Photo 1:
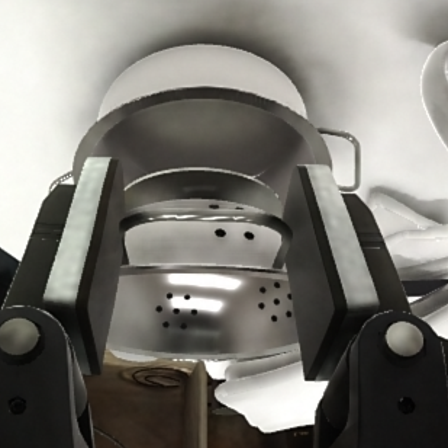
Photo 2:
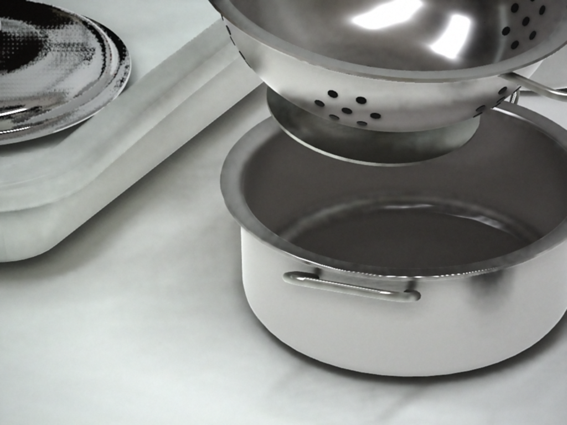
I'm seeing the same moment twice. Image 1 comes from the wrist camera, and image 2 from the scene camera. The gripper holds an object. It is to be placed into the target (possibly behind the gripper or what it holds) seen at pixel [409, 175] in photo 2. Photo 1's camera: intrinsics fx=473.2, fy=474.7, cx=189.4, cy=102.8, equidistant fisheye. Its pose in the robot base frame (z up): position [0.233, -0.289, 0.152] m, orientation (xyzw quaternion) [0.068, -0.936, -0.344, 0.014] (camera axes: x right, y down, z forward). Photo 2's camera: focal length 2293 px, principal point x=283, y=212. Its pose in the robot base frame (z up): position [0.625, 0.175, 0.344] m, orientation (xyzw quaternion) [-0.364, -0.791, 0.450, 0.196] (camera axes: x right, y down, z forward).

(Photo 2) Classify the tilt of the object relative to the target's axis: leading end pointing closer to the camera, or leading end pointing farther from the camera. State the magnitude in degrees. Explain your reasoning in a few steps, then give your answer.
Leading end at x=373, y=105
30 mm back along its center line: x=387, y=7
If it were straight, that would be at x=373, y=2
The difference has a component of 3.8 px closer to the camera
At about 1.72 px/mm, that's 3.8 / 1.72 = 2.2 mm
Its back end leans asin(2.2 / 30) = 4° that way, so its leading end points farther from the camera
Final answer: 4° farther

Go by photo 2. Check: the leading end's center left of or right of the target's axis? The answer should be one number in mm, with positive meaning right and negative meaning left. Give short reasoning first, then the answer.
Leading end at x=373, y=105, target at x=409, y=175
Gap along the axis ≈ 18.7 mm
Pushed straight in, it lands at x=372, y=167
Its miss has a component of 36.4 px left
Scale that way ≈ 3.76 px/mm
Offset = 36.4 / 3.76 = 9.7 mm
Final answer: -9.7

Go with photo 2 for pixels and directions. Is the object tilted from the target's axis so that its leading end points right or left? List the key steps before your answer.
Leading end at x=373, y=105
30 mm back along its center line: x=387, y=7
If it were straight, that would be at x=373, y=2
The difference has a component of 13.6 px right
At about 3.92 px/mm, that's 13.6 / 3.92 = 3.5 mm
Its back end leans asin(3.5 / 30) = 7° that way, so its leading end points left
Final answer: left

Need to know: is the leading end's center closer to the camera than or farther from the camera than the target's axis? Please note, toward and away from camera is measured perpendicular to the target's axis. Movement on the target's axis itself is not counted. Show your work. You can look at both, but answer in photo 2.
Photo 2: leading end at x=373, y=105, target at x=409, y=175
Photo 1: leading end at x=198, y=213, target at x=202, y=190
Let g be the gap along the axis, d the offset away from photo 2's camera, and s the offset to the right in photo 2
s ≈ -9.7 mm
In photo 2 it looks 18.2 mm out along the axis: 0.86 g + 0.5 d = 18.2
In photo 1 it looks -1.2 mm across the axis (right is positive): 0.87 d + 0.5 s = -1.2
Solving: g = 18.7 mm, d = 4.2 mm
Final answer: farther
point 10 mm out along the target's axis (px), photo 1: x=202, y=211
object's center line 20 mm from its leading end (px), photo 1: x=197, y=267
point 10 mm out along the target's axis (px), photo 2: x=409, y=142
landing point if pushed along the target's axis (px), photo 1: x=199, y=172

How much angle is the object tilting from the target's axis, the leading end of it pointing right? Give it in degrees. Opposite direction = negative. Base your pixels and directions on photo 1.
0

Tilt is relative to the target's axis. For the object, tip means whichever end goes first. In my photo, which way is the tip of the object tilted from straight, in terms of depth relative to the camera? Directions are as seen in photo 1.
Toward the camera

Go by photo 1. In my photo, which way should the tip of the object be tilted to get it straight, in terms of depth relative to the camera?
Away from the camera
